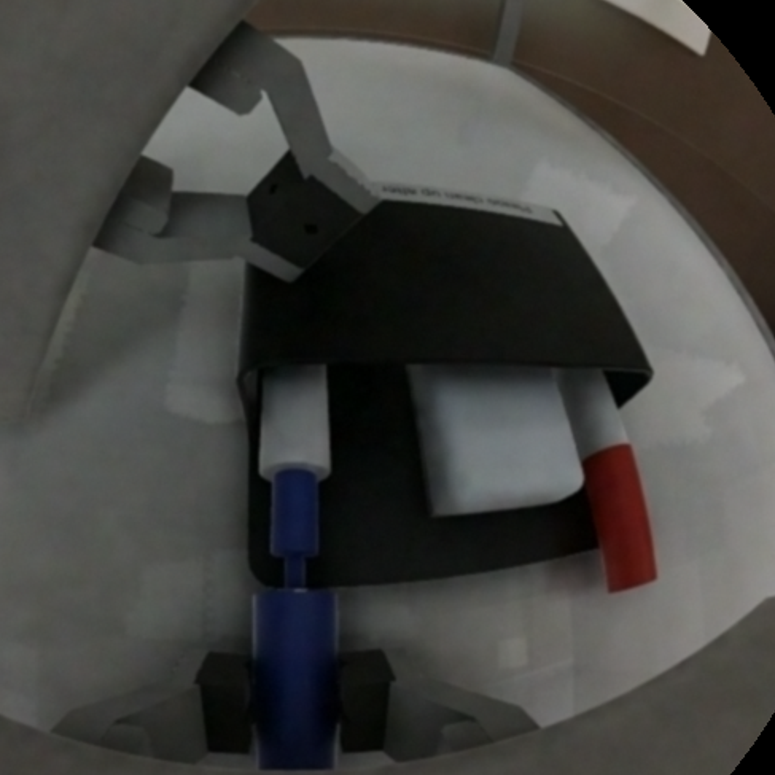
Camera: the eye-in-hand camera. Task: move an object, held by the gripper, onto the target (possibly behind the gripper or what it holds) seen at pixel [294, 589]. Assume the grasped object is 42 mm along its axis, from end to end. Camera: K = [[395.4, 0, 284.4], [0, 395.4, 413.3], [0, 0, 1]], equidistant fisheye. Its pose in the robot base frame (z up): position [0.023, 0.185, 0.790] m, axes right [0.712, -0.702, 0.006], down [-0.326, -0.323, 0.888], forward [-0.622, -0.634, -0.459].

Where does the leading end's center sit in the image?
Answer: [295, 596]
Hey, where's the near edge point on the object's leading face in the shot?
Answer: [295, 591]
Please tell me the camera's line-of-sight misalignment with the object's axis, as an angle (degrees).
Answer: 84
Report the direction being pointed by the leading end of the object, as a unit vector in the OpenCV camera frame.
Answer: [0.00, -0.84, 0.54]
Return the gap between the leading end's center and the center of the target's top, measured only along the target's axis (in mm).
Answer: 1.6
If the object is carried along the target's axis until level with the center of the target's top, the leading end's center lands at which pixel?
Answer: [295, 589]
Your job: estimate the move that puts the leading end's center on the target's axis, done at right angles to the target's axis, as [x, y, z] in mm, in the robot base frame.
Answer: [-0.3, -0.1, 0.0]
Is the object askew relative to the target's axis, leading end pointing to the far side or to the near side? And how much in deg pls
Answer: 5° to the far side
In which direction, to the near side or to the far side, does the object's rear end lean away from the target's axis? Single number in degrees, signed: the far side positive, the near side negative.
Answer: -5
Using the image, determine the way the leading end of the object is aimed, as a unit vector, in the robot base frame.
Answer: [-0.06, -0.07, -1.00]
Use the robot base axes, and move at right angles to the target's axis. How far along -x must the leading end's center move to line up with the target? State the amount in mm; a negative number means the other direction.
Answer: +0.3
